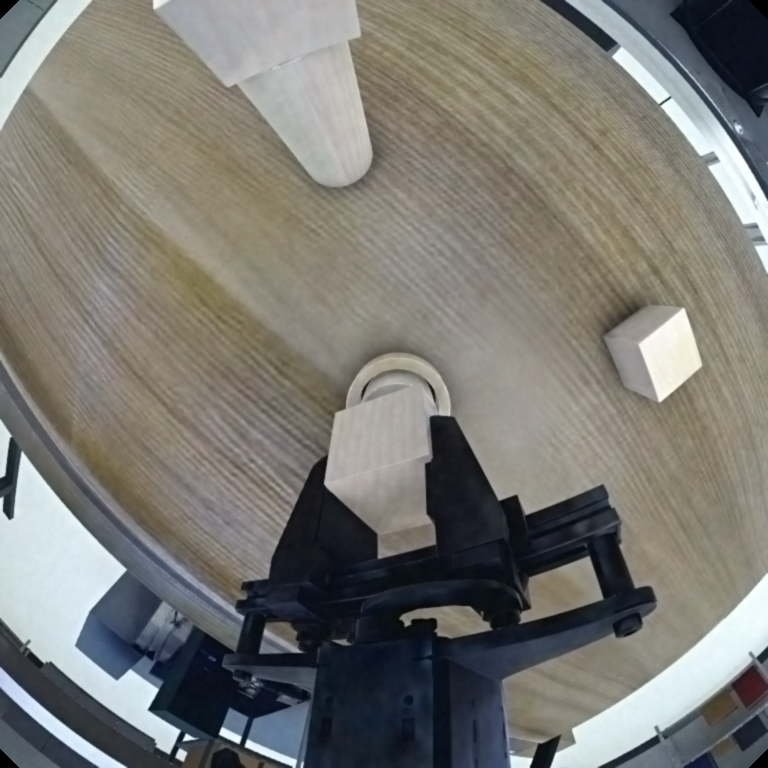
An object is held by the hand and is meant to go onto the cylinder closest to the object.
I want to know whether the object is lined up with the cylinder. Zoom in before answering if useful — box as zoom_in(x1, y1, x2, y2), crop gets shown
zoom_in(290, 330, 480, 520)
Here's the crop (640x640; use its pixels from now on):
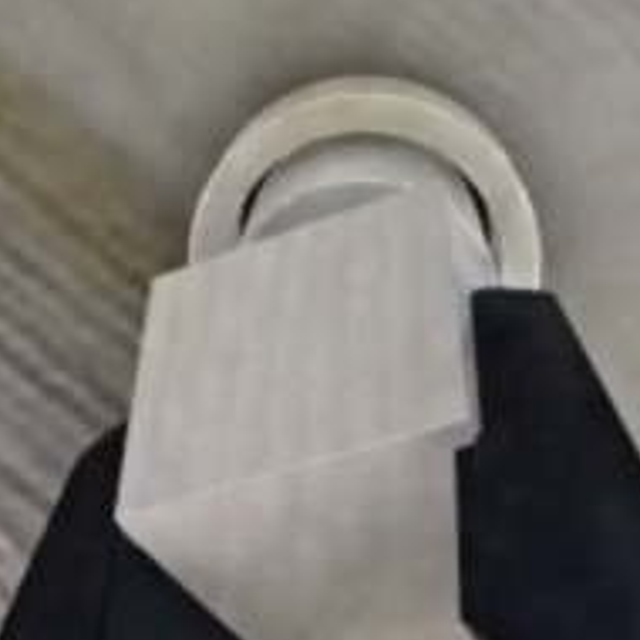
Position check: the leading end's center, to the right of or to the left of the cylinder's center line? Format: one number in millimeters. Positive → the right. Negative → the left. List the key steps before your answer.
Leading end at (354, 336), cylinder at (362, 313)
Gap along the axis ≈ 8.5 mm
Pushed straight on, it lands at (355, 308)
Its miss has a component of 6.8 px to the left
Scale that way ≈ 9.55 px/mm
Offset = 6.8 / 9.55 = 0.7 mm
Answer: -0.7
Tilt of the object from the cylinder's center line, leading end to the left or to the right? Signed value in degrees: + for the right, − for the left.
-3
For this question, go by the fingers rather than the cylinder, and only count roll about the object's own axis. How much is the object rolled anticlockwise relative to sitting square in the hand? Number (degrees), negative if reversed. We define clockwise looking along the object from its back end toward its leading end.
-5
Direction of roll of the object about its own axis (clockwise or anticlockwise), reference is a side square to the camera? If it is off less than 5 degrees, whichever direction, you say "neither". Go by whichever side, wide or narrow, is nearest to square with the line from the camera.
Anticlockwise
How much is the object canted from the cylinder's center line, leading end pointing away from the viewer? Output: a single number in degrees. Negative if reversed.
-23
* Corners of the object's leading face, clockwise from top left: (150, 277), (441, 174), (540, 387), (282, 466)
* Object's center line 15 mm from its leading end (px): (357, 449)
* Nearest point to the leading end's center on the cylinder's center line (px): (361, 341)
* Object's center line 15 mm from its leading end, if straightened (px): (351, 395)
